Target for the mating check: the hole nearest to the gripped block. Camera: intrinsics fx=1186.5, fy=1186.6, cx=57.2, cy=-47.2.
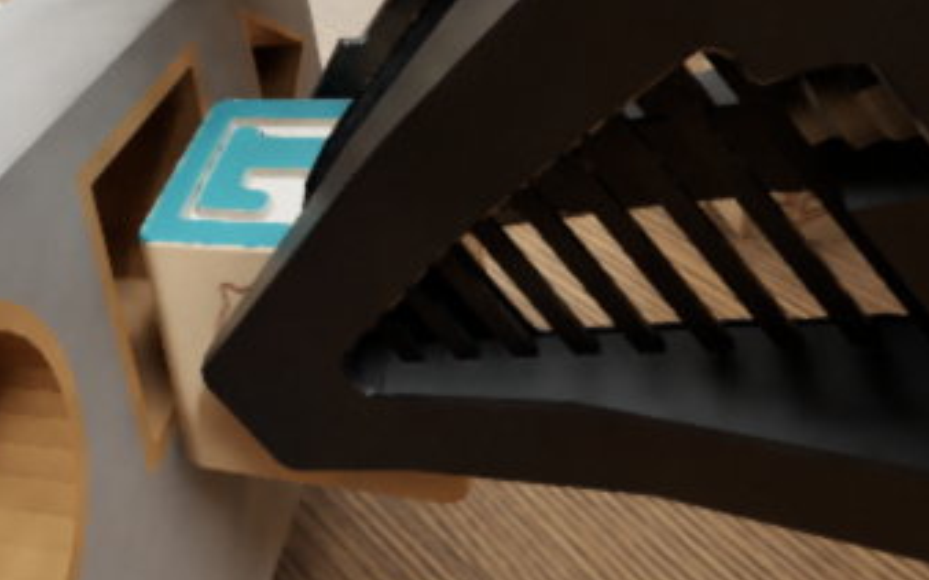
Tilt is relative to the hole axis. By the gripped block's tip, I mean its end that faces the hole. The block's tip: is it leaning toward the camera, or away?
toward
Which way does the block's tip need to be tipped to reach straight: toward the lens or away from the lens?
Away from the lens, by 2°.
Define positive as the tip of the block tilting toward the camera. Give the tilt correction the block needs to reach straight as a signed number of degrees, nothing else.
-2
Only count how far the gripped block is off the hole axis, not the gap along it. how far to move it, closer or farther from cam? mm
closer, 2 mm
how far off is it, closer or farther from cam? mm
farther, 2 mm
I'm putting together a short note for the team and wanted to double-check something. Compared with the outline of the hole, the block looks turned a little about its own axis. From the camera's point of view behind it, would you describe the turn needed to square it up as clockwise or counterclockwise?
Clockwise
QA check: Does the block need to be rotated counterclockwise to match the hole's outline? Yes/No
No
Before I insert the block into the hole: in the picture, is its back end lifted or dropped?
Dropped
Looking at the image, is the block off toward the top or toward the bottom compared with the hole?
It's off toward the bottom of the image.
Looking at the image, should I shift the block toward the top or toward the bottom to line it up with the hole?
Shift it toward the top of the image.
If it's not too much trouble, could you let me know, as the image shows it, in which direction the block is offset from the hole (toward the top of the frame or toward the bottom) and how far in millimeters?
Toward the bottom of the frame, 3 mm
